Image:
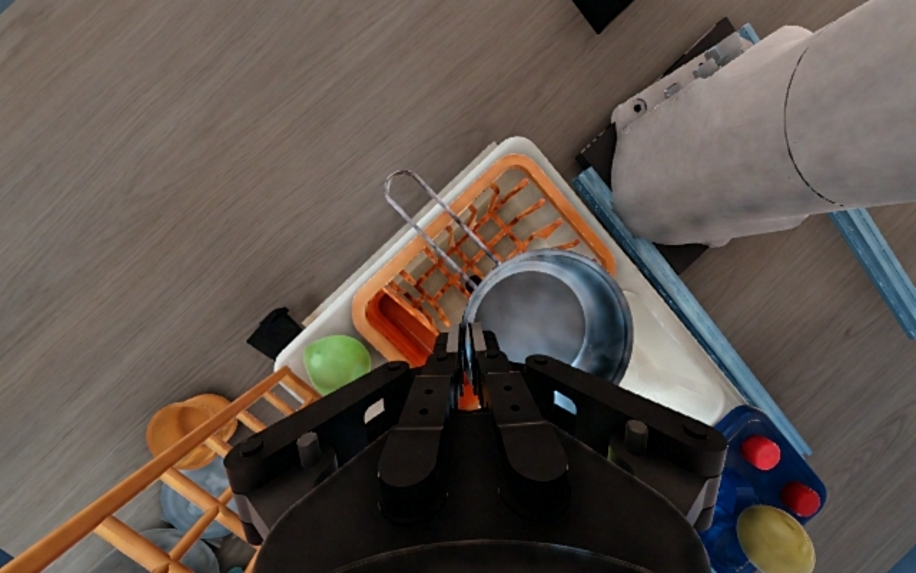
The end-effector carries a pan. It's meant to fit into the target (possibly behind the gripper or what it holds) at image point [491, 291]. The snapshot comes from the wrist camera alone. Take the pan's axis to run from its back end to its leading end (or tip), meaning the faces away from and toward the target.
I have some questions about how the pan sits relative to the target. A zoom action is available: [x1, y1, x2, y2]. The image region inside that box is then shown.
[120, 23, 670, 573]
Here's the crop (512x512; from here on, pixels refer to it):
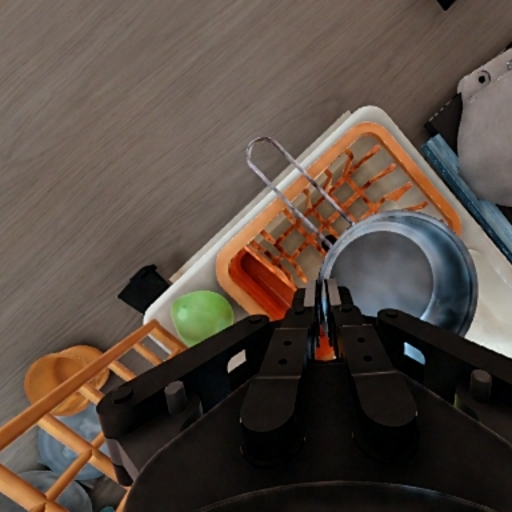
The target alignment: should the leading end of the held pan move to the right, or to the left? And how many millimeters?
Left, 24 mm
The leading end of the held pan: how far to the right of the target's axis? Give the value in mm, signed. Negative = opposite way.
+24
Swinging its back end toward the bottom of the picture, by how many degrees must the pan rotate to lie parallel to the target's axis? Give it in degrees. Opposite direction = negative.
+2
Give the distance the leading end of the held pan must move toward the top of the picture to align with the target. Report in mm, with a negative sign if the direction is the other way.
+23
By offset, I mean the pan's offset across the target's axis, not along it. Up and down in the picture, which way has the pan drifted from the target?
Down
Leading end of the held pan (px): [381, 284]
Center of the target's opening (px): [345, 250]
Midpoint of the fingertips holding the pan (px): [322, 299]
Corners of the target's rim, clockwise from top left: [219, 268], [370, 124], [462, 232], [322, 367]
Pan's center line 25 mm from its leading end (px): [396, 292]
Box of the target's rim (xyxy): [219, 124, 462, 367]
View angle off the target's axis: 14°
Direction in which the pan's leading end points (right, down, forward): [-0.10, -0.05, 0.99]
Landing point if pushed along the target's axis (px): [377, 281]
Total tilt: 3°
